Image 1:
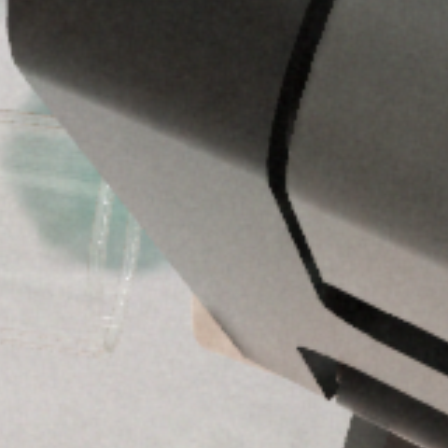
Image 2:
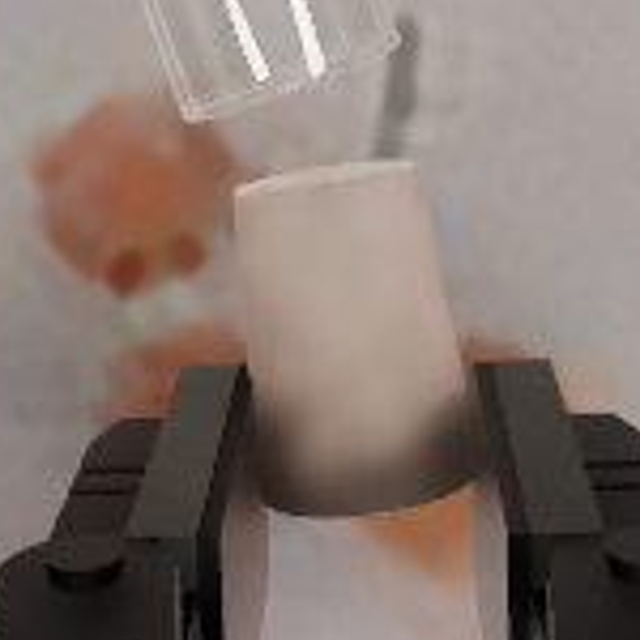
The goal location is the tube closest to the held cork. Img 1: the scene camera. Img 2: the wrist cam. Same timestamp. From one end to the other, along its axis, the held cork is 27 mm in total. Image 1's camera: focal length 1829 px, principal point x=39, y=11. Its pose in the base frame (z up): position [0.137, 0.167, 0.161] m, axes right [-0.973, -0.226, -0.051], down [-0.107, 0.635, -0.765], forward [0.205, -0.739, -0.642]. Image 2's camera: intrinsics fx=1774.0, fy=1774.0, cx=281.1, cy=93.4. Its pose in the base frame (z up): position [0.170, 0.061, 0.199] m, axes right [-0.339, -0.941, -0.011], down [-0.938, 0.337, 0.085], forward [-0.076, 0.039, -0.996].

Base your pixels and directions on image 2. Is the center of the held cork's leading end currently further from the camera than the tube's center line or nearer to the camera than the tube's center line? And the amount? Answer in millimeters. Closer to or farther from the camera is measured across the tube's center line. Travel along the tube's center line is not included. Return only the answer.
0 mm

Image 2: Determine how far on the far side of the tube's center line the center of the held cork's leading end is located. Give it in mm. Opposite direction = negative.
0

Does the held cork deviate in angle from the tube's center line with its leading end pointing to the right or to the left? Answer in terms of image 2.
Right

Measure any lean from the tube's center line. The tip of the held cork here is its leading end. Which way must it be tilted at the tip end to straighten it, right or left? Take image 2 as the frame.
left

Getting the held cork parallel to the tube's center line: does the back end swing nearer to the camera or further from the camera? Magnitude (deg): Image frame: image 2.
Further, 1°
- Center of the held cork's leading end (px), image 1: x=222, y=251
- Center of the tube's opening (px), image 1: x=123, y=241
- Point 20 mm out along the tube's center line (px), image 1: x=366, y=274
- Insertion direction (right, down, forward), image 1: [-0.97, -0.11, 0.21]
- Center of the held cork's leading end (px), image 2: x=324, y=175
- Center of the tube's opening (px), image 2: x=293, y=82
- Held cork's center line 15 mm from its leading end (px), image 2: x=351, y=347
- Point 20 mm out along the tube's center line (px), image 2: x=372, y=301
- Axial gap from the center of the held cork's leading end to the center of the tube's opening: 8 mm
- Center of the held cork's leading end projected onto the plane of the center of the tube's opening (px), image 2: x=291, y=83
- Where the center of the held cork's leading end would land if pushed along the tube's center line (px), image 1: x=123, y=238

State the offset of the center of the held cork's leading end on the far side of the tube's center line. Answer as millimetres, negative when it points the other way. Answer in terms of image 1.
0
